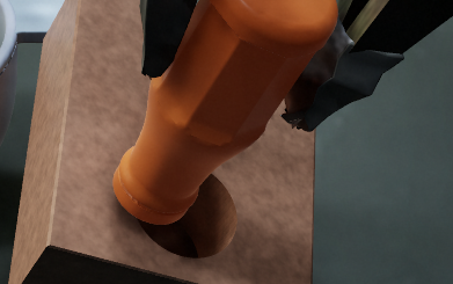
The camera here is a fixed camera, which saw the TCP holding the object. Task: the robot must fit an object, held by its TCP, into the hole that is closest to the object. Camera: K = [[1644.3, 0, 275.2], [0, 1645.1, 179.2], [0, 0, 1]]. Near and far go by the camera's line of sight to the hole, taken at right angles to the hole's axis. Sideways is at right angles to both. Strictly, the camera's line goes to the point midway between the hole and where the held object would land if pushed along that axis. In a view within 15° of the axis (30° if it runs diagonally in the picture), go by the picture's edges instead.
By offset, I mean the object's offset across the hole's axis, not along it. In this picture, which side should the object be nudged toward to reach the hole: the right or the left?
It should be nudged toward the right.
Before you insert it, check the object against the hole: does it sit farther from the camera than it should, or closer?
Closer
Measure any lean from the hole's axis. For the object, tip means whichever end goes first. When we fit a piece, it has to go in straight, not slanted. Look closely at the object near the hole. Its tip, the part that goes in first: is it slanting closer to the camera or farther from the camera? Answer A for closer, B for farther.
A
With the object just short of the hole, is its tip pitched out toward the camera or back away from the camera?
Out toward the camera
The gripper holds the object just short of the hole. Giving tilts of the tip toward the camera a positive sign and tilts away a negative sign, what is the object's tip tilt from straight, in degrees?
+6.8°
